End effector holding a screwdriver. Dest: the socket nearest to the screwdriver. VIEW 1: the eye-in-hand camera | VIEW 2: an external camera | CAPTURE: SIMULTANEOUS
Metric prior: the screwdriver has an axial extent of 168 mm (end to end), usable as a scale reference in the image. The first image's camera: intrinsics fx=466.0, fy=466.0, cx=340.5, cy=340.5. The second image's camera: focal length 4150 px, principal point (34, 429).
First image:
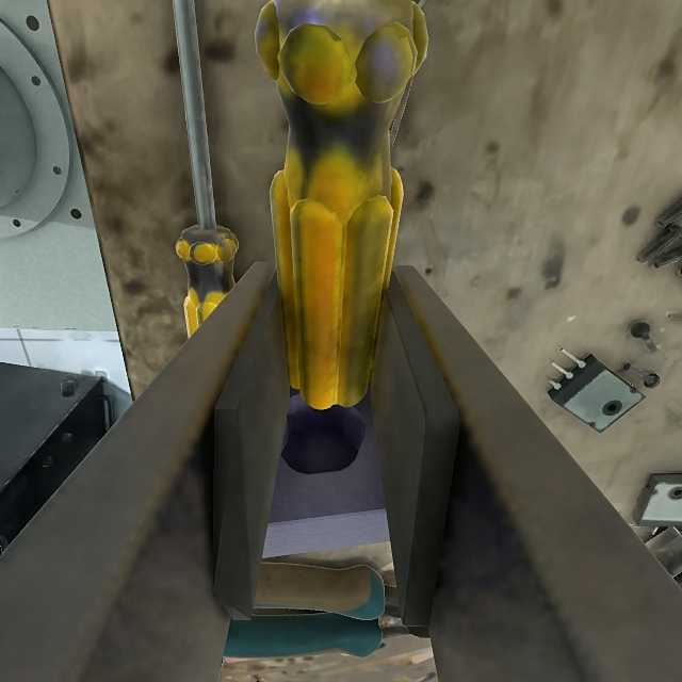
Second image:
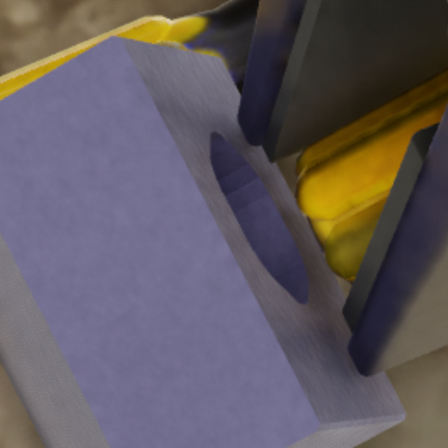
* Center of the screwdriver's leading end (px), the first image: (330, 380)
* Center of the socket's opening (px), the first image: (318, 429)
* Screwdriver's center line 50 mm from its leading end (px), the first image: (337, 168)
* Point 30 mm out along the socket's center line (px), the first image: (316, 336)
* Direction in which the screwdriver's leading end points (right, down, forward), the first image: [-0.04, 0.64, 0.77]
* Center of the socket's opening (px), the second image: (259, 218)
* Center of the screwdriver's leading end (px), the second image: (324, 238)
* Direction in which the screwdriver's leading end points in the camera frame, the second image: [-0.84, 0.46, 0.29]
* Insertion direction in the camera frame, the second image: [-0.84, 0.46, 0.29]
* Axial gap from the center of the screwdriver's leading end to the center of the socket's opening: 2.8 mm
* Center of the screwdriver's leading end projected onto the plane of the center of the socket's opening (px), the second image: (300, 251)
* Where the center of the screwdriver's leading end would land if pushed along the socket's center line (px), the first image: (330, 387)

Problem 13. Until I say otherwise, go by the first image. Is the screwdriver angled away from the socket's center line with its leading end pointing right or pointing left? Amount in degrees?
Left, 1°

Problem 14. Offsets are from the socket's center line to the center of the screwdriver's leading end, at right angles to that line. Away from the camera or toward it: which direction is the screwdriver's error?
Away from the camera.

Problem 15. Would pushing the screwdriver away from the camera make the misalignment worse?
Yes

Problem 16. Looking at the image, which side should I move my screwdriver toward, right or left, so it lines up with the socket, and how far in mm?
Left, 2.5 mm

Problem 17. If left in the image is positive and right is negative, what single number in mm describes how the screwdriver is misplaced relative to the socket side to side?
-2.5 mm

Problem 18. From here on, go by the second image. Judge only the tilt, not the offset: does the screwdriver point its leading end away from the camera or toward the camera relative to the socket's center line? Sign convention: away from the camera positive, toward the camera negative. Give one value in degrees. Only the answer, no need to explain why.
0
